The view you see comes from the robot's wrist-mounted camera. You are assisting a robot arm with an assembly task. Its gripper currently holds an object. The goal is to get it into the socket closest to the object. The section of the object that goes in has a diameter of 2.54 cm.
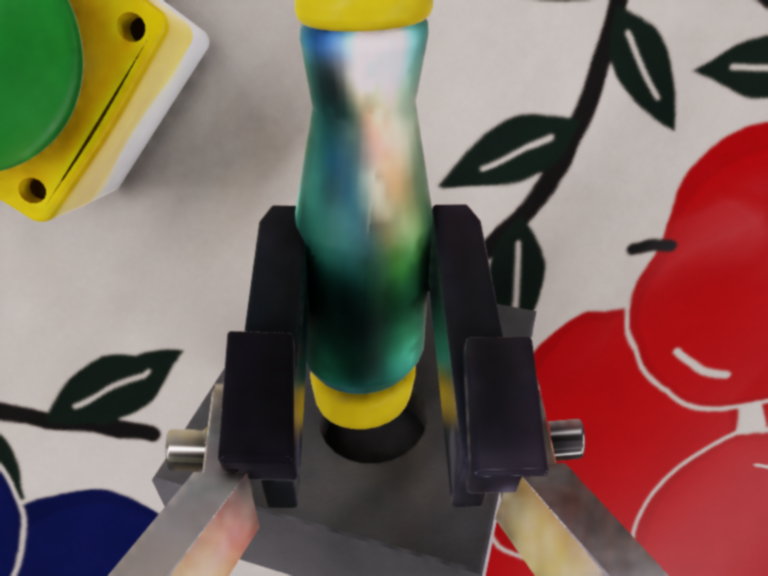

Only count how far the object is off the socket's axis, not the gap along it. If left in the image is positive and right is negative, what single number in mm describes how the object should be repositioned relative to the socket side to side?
-2.1 mm
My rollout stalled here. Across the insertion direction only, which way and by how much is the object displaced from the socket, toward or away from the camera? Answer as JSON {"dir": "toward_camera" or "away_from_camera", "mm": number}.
{"dir": "toward_camera", "mm": 1.8}
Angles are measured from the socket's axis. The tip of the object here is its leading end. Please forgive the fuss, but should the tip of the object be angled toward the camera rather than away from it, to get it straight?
No
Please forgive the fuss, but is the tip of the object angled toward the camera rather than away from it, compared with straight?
Yes
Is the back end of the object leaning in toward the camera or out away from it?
away
